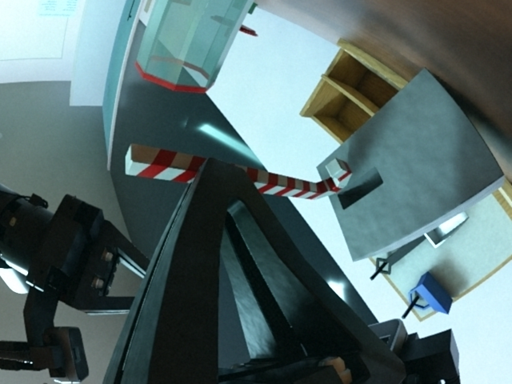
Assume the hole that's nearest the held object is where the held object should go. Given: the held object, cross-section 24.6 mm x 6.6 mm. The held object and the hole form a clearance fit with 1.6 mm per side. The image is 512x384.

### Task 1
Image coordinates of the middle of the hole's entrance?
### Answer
(359, 189)

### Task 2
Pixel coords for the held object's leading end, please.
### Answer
(338, 184)

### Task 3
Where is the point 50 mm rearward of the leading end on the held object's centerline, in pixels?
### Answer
(271, 166)

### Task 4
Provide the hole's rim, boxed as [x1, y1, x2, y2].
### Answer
[336, 165, 384, 210]

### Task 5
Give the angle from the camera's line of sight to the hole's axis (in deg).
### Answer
33 deg

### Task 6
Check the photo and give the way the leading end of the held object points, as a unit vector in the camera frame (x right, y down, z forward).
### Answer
[0.73, 0.10, 0.67]

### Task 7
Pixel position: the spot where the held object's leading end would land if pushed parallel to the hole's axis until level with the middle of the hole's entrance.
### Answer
(344, 184)

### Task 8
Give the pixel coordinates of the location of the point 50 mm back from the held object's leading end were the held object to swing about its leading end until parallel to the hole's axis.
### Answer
(257, 174)

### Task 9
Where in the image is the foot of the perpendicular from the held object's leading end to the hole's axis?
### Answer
(352, 188)

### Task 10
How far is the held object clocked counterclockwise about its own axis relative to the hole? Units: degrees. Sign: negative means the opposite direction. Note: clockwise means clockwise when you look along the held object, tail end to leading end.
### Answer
3

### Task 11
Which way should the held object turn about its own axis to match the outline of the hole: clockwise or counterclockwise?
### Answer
clockwise

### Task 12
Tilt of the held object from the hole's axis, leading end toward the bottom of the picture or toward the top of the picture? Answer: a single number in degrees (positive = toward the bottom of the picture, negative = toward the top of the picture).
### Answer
4

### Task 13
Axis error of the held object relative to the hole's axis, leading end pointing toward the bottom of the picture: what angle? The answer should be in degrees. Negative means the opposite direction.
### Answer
4

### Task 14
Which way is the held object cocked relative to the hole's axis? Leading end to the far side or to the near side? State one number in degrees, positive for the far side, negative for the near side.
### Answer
9

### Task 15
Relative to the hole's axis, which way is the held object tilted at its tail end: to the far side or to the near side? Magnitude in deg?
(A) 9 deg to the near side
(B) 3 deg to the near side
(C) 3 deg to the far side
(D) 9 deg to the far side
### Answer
A

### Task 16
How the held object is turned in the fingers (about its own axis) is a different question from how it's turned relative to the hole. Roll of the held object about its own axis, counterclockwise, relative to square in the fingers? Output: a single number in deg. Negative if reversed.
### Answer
2

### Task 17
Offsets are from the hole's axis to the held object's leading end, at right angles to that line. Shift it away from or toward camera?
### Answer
Toward

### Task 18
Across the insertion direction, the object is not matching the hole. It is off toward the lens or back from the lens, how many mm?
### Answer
Back from the lens, 9.3 mm.
